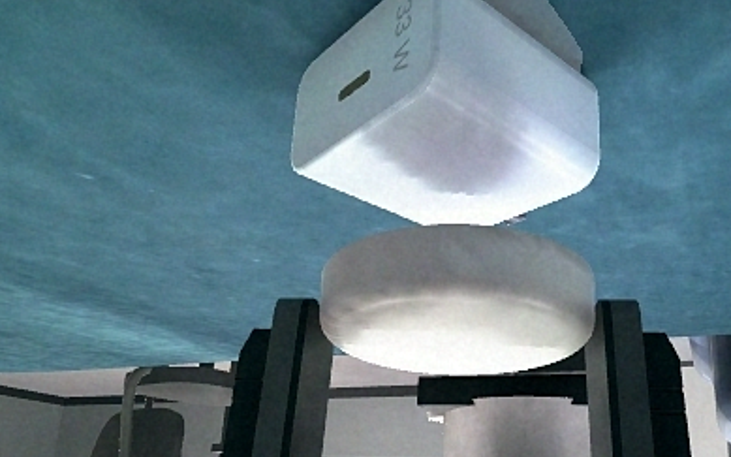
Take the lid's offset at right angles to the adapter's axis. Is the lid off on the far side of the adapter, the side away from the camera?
No

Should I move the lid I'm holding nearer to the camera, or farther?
I should move it farther.

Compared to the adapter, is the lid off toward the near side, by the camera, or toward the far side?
Toward the near side, 5 mm.

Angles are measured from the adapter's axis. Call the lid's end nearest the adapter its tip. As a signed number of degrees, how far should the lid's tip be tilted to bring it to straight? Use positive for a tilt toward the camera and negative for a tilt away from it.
+3.5°

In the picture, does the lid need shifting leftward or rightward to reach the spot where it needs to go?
It needs shifting leftward.

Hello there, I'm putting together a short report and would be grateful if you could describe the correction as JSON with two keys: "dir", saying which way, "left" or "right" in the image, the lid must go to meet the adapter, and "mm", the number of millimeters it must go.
{"dir": "left", "mm": 4}
